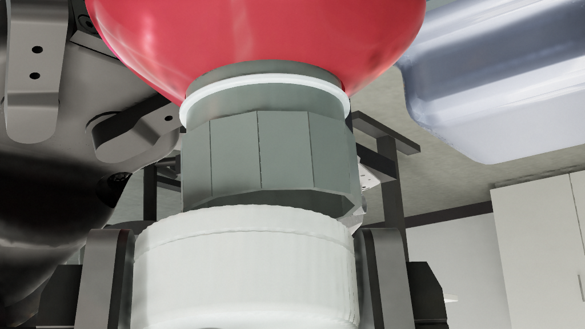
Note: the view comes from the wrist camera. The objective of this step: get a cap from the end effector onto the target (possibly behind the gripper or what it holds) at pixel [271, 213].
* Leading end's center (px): (245, 244)
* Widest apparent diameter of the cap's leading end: 218 px
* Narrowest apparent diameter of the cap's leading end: 71 px
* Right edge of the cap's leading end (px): (352, 240)
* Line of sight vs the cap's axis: 71.3 degrees
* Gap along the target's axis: 6.0 mm
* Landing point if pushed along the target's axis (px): (244, 214)
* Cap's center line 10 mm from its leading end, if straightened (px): (247, 297)

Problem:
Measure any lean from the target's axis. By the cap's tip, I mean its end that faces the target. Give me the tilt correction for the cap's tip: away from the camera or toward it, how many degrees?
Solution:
Toward the camera, 7.9°

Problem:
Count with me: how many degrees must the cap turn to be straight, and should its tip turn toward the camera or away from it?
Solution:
7.9 degrees, toward the camera.
